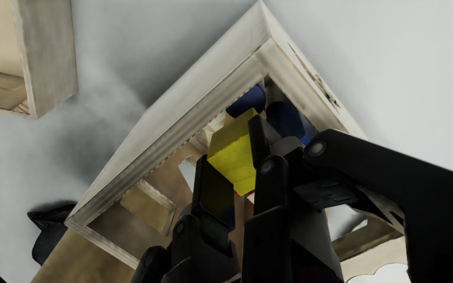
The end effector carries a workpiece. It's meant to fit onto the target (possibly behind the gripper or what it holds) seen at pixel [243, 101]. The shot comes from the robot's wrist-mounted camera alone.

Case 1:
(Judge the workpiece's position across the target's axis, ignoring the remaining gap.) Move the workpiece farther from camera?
No

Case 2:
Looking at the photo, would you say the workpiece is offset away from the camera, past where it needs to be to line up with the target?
Yes

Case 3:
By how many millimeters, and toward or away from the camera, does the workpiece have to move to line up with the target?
10.1 mm toward the camera.

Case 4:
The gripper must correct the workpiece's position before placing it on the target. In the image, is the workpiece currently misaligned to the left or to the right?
To the right

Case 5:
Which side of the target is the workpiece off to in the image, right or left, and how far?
Right, 2.8 mm

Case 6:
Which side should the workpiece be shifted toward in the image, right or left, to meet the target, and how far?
Left, 2.8 mm
